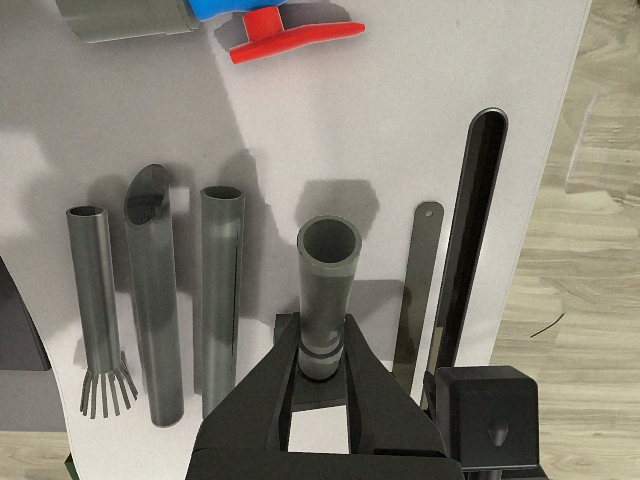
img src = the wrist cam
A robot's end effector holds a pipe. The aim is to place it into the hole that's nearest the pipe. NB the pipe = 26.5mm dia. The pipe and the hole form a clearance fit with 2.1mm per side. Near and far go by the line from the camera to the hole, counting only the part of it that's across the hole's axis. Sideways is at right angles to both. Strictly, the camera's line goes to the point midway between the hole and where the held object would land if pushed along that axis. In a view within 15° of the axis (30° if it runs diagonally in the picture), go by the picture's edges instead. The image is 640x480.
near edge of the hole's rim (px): [308, 381]
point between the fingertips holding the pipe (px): [322, 321]
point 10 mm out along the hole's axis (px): [319, 353]
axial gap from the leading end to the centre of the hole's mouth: 3 mm
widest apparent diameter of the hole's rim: 47 px
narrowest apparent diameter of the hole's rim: 45 px
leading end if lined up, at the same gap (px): [318, 357]
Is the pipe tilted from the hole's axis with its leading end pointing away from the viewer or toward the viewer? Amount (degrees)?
away, 5°
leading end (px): [318, 358]
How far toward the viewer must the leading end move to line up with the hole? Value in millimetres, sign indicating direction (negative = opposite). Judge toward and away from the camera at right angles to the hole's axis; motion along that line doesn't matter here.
0
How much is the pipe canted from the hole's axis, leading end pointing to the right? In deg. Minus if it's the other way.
4
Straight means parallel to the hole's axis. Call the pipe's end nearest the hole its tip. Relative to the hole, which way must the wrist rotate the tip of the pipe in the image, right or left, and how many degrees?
Left, 4 degrees
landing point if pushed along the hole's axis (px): [318, 359]
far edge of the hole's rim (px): [326, 338]
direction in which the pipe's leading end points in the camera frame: [-0.03, 0.55, 0.83]
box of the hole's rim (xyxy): [294, 336, 340, 383]
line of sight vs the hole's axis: 19°
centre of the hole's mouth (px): [317, 358]
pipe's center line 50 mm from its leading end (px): [321, 332]
